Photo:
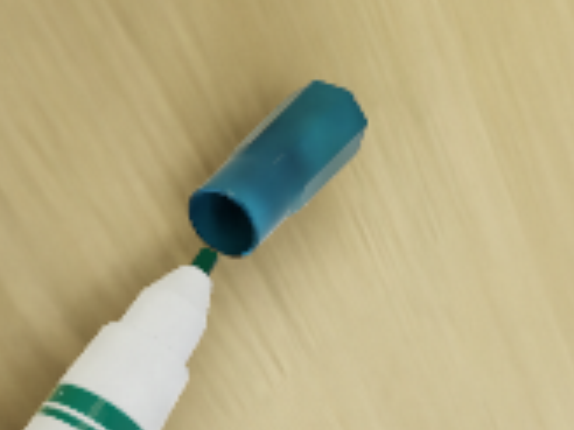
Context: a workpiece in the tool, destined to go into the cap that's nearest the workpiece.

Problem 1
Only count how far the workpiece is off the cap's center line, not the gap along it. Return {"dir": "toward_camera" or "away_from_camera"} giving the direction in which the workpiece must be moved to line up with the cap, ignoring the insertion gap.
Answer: {"dir": "toward_camera"}
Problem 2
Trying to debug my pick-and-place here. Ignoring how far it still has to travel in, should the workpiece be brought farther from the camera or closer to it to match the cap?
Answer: Closer
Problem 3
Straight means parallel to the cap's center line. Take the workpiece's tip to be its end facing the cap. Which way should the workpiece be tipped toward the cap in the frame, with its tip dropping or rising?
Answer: dropping
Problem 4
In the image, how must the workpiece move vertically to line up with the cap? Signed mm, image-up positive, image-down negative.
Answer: +2.3 mm
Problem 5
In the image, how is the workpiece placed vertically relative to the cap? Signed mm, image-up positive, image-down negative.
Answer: -2.3 mm
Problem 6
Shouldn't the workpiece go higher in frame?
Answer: Yes
